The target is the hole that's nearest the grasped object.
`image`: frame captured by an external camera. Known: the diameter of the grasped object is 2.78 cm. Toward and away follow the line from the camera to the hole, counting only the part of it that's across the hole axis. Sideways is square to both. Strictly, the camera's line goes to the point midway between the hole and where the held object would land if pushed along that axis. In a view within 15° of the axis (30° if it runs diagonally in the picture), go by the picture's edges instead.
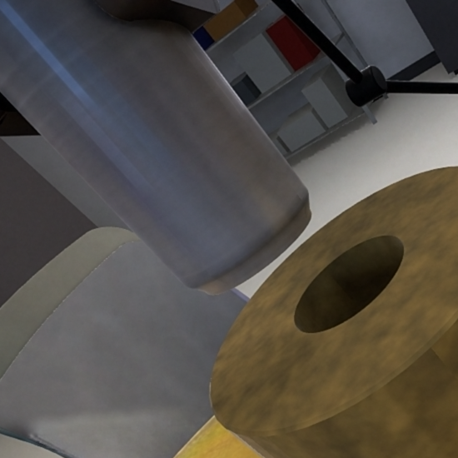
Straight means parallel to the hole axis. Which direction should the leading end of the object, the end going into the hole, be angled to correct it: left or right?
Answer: right
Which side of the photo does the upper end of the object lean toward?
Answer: The right.
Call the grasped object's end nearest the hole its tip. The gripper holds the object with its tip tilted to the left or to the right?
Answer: The tip is tilted to the left.
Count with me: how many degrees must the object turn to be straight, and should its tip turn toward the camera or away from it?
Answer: 4 degrees, away from the camera.
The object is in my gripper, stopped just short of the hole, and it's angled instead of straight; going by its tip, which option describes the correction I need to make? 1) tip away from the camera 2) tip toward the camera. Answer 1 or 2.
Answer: 1
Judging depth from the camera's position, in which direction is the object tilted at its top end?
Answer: Away from the camera's position
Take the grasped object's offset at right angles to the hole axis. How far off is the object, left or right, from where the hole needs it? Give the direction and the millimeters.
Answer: 9 mm left
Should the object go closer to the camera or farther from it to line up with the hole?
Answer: Farther
